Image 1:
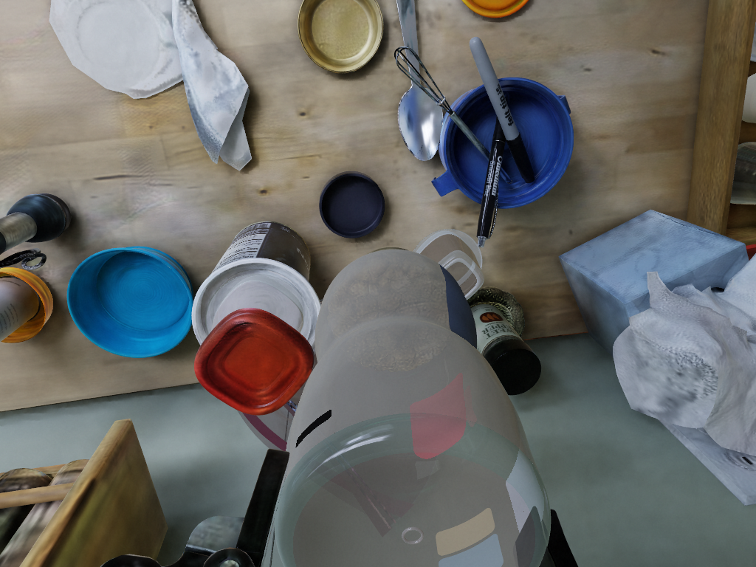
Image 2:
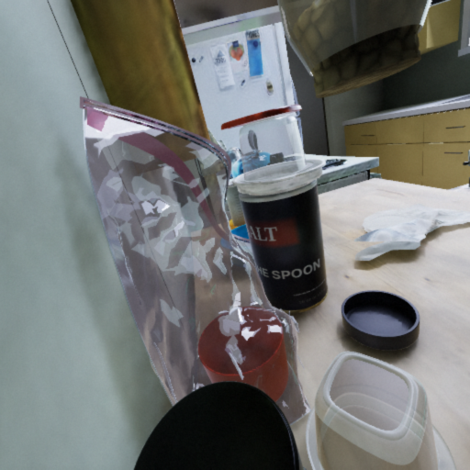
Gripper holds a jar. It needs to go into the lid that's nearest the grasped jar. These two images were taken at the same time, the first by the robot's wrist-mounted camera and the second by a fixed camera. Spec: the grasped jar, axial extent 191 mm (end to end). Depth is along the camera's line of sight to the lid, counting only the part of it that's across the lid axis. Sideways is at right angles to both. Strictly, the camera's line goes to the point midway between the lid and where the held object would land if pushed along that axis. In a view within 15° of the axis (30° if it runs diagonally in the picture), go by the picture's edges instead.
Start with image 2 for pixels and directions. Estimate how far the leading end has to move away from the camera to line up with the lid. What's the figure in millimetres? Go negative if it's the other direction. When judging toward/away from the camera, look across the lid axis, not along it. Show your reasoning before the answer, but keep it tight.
Image 2: leading end at x=363, y=80, lid at x=377, y=310
Image 1: leading end at x=390, y=289, lid at x=352, y=206
Let g be the gap along the axis, d the offset away from image 2's camera, and s the offset to the right in image 2
s ≈ -2.3 mm
In image 2 it looks 135.9 mm out along the axis: 0.76 g + 0.65 d = 135.9
In image 1 it looks 56.0 mm out along the axis: 0.22 g - 0.65 d - 0.73 s = 56.0
Solving: g = 194.1 mm, d = -17.9 mm
Final answer: 17.9

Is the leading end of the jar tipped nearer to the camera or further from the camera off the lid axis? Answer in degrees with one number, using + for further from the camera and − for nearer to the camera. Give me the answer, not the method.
-4

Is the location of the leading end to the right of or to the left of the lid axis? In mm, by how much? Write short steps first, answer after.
Leading end at x=363, y=80, lid at x=377, y=310
Gap along the axis ≈ 194.8 mm
Pushed straight in, it lands at x=375, y=324
Its miss has a component of 2.9 px to the left
Scale that way ≈ 1.25 px/mm
Offset = 2.9 / 1.25 = 2.3 mm
Final answer: 2.3 mm left
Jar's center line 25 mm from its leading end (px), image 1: x=392, y=306
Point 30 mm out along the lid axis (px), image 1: x=353, y=213
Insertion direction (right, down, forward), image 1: [-0.09, -0.36, 0.93]
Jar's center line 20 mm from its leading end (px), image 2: x=359, y=43
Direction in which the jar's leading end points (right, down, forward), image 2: [0.27, 0.92, 0.28]
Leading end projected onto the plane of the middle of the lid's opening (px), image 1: x=367, y=217

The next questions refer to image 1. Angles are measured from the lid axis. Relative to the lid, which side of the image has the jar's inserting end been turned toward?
Right

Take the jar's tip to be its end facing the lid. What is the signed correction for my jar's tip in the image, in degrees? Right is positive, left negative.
-5°
